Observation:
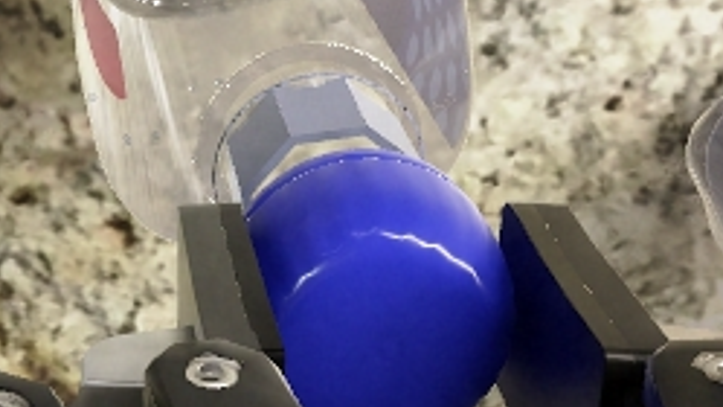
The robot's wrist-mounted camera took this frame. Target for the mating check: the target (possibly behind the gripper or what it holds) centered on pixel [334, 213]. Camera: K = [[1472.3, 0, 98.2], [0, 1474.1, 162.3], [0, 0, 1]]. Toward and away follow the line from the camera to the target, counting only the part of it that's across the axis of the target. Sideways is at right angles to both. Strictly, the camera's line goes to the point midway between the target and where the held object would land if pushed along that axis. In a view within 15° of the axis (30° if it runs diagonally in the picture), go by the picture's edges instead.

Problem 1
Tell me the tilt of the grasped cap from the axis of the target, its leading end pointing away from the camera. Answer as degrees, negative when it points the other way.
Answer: 2
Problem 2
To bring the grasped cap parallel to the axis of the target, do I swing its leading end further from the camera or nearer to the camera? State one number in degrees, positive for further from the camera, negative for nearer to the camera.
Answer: -2
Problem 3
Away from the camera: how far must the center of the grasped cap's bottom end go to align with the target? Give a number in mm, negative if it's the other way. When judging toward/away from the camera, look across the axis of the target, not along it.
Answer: 5.2
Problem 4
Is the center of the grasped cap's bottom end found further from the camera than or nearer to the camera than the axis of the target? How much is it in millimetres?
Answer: nearer, 5.2 mm
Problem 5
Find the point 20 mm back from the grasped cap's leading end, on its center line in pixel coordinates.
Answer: (385, 347)
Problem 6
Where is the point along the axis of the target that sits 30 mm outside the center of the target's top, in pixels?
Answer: (381, 332)
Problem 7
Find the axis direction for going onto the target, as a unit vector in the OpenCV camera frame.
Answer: [-0.04, -0.43, 0.90]
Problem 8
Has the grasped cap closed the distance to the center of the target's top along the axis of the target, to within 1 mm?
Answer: no
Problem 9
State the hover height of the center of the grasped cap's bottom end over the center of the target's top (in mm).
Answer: 21.8 mm
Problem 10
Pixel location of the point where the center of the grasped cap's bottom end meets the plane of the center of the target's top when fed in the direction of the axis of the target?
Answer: (321, 182)
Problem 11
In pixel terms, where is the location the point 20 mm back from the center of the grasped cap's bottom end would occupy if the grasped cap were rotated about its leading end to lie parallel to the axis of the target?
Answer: (387, 353)
